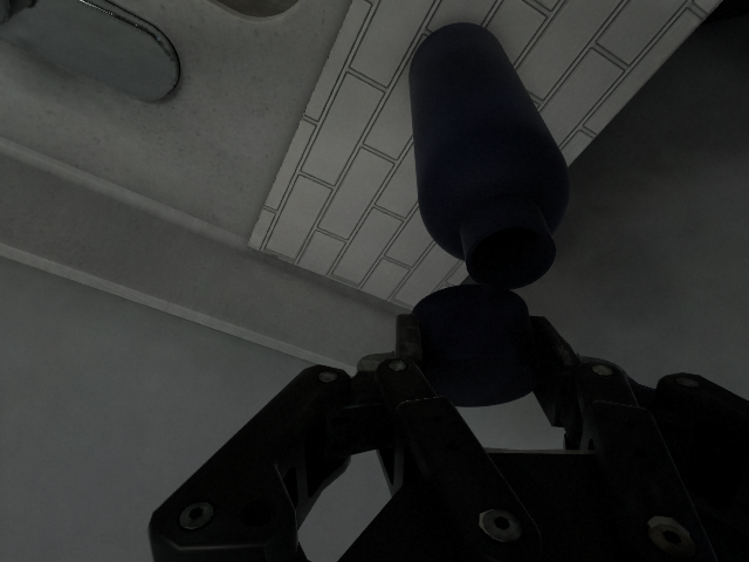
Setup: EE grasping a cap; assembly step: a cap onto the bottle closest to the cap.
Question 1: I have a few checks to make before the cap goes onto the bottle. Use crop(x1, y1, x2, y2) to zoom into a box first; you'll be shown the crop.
crop(320, 80, 680, 440)
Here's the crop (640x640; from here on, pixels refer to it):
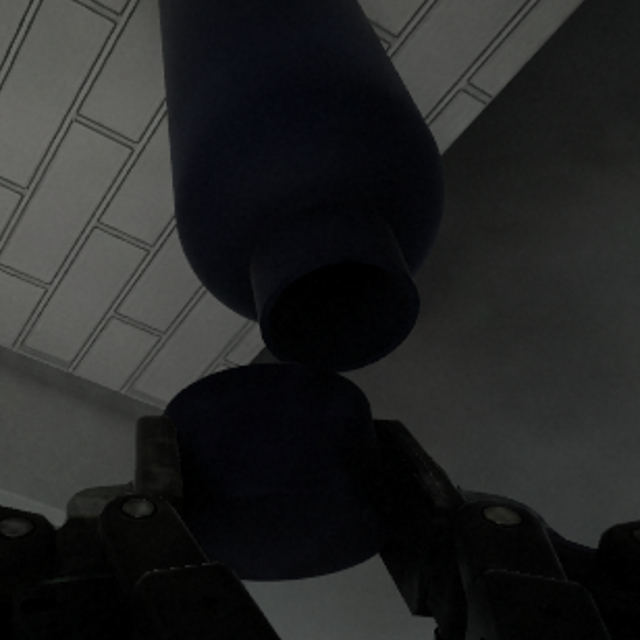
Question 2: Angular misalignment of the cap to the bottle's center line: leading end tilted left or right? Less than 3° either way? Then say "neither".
Right
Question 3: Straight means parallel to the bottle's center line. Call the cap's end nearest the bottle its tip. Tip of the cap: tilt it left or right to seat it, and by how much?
Left by 4°
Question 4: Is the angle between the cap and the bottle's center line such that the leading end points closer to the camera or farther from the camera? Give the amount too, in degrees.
Closer, 11°
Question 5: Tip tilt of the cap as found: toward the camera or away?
As found, the tip is tilted 11° toward the camera.
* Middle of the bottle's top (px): (338, 318)
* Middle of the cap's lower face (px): (263, 418)
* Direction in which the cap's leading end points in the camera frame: [0.03, -0.81, 0.58]
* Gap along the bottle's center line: 0.0316 m
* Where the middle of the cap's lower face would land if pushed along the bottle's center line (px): (247, 319)
